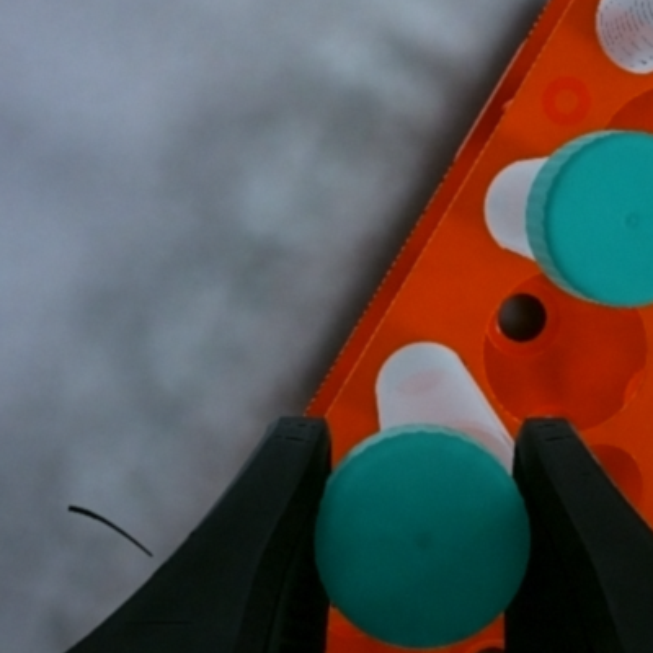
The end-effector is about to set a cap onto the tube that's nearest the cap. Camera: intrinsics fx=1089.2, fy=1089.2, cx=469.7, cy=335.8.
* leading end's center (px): (419, 527)
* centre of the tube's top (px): (459, 490)
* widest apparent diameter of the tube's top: 143 px
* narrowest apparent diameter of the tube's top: 135 px
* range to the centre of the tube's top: 12.9 cm
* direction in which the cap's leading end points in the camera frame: [-0.08, 0.05, 1.00]
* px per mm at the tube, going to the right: 8.5
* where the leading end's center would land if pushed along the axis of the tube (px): (410, 483)

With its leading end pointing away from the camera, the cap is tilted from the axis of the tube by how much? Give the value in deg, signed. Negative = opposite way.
+11

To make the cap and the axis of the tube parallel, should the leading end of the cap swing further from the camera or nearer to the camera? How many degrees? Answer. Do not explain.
nearer, 11°

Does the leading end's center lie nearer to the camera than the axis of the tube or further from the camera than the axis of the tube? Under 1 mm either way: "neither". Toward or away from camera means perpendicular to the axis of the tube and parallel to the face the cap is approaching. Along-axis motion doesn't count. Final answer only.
nearer
